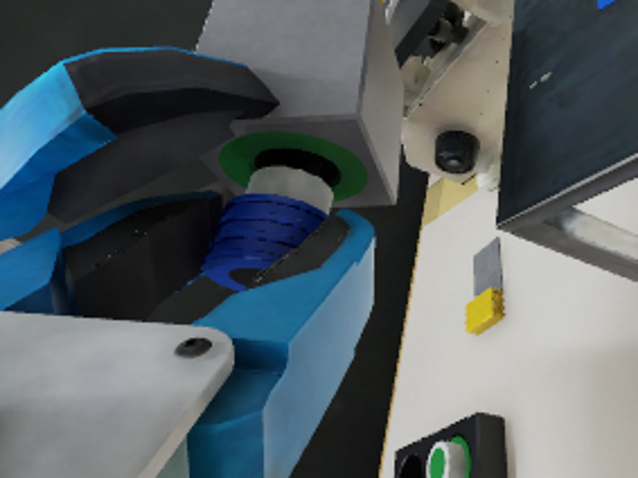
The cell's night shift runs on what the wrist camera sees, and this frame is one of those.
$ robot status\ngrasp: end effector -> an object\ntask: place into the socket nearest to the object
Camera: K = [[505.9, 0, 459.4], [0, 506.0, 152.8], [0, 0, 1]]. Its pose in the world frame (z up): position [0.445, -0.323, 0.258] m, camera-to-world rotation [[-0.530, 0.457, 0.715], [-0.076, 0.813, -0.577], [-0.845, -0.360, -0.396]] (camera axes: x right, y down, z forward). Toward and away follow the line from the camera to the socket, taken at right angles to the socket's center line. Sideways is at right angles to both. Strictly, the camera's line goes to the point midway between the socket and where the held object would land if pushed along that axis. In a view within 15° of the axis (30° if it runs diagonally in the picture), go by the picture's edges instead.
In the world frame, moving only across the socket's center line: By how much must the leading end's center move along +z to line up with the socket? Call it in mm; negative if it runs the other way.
0.1

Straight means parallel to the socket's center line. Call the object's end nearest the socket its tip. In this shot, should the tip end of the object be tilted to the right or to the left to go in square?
It should be tilted to the left.

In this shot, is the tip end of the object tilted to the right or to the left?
It's tilted to the right.

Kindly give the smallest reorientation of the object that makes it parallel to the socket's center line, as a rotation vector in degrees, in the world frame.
[-6, 0, 1]
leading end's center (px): (293, 186)
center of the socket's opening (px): (295, 171)
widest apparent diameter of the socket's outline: 89 px
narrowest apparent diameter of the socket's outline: 41 px
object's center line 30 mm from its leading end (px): (271, 257)
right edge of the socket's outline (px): (338, 178)
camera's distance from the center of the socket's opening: 21.6 cm
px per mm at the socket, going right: 2.6
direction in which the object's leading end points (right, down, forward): [0.08, -0.82, 0.57]
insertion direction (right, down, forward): [-0.02, -0.85, 0.53]
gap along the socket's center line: 7.1 mm
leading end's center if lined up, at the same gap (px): (292, 186)
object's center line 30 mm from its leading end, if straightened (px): (280, 258)
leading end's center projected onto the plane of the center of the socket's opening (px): (296, 171)
